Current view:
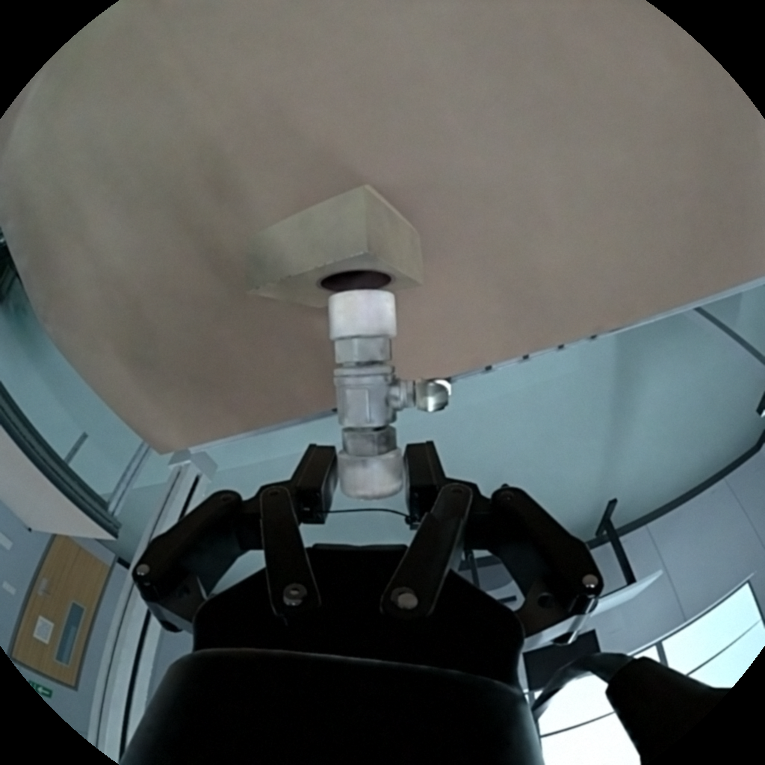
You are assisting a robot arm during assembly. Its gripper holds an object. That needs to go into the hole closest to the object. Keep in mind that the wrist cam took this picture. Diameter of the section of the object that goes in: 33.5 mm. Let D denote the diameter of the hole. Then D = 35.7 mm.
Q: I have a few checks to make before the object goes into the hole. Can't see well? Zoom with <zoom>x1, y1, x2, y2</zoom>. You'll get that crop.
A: <zoom>200, 180, 510, 490</zoom>
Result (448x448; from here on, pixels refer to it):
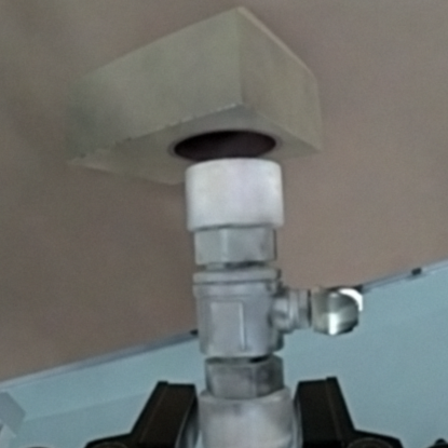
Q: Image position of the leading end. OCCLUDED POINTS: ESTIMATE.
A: (232, 169)
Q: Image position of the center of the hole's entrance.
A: (225, 147)
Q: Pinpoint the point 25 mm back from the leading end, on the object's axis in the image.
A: (236, 239)
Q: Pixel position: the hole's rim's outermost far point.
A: (226, 161)
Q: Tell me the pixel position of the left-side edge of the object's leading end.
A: (185, 172)
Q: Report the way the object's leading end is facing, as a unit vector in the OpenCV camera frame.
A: [-0.05, -1.00, -0.05]
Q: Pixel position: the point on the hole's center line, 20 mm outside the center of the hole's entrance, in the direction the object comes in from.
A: (228, 203)
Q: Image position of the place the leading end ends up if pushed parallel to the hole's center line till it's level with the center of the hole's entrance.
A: (231, 150)
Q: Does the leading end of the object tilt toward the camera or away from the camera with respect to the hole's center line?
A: Toward
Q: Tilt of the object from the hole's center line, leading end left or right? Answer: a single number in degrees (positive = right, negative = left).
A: 1
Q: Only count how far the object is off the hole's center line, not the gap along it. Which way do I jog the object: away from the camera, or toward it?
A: toward
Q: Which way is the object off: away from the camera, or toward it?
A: away
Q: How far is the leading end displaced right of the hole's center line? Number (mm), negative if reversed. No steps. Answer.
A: 2.2
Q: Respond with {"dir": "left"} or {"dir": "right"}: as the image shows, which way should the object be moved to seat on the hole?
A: {"dir": "left"}
